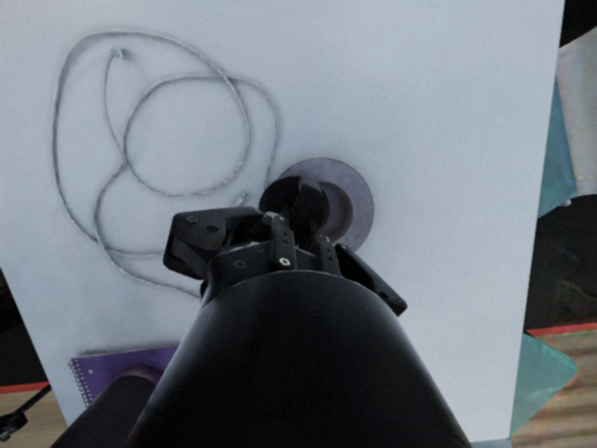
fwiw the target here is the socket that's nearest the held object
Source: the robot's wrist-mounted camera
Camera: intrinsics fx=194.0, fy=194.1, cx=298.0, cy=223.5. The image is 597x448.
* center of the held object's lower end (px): (294, 208)
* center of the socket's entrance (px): (320, 214)
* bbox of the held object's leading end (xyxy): [260, 174, 327, 238]
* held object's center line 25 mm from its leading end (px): (294, 216)
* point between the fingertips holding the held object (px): (293, 220)
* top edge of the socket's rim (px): (320, 180)
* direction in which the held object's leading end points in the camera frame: [-0.03, -0.38, 0.92]
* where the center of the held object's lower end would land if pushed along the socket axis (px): (294, 207)

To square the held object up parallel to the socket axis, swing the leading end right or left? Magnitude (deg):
0.4° right

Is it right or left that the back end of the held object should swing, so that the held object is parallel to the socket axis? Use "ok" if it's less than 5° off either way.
ok

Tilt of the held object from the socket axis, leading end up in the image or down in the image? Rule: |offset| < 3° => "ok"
up

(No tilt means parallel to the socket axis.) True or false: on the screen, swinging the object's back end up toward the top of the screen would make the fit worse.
False

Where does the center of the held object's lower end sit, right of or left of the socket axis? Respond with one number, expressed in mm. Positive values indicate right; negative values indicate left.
-30.6

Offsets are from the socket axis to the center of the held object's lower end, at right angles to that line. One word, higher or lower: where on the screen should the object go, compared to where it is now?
lower

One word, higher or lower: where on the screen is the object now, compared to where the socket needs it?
higher
